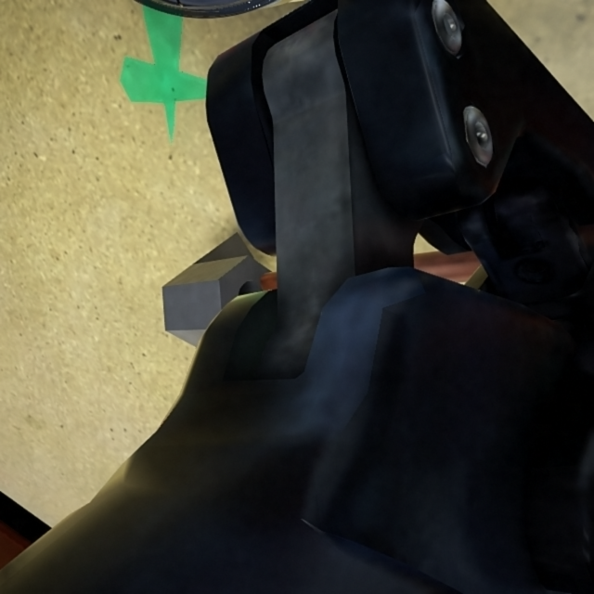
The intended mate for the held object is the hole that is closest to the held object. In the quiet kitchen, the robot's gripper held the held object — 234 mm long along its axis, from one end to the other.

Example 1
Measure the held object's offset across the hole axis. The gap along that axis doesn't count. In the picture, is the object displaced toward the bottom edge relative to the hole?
No

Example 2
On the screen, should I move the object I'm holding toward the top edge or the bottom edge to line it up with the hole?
bottom

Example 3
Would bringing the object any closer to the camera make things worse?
No

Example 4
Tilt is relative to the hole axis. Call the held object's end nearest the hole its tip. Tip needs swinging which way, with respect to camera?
Toward the camera.

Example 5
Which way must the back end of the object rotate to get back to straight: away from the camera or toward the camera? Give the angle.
Away from the camera, 6°

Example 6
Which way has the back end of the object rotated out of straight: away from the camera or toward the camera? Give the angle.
Toward the camera, 6°
